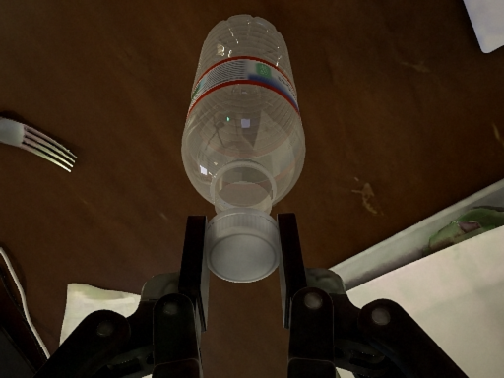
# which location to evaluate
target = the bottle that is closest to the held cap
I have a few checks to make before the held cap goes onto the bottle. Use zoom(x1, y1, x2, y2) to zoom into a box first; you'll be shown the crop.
zoom(180, 110, 360, 290)
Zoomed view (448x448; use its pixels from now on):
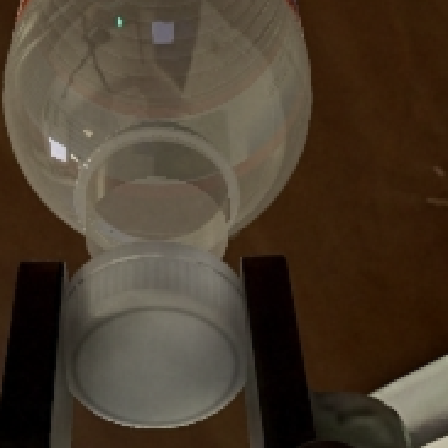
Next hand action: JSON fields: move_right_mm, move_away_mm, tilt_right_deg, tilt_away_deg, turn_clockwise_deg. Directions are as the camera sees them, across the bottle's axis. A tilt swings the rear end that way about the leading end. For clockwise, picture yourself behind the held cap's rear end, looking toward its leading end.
{"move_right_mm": 0.1, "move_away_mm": 4.0, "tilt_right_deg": -1, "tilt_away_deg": -3, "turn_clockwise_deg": 0}
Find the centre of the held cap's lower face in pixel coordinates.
[155, 312]
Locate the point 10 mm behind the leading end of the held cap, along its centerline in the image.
[155, 359]
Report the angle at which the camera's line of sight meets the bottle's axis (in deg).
37 degrees
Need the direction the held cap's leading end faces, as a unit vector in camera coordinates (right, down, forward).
[-0.02, -0.60, 0.80]
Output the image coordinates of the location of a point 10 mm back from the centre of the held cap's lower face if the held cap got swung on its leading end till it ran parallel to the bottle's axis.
[154, 357]
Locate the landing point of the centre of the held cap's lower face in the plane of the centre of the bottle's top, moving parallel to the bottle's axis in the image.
[156, 217]
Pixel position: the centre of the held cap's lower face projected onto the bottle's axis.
[155, 332]
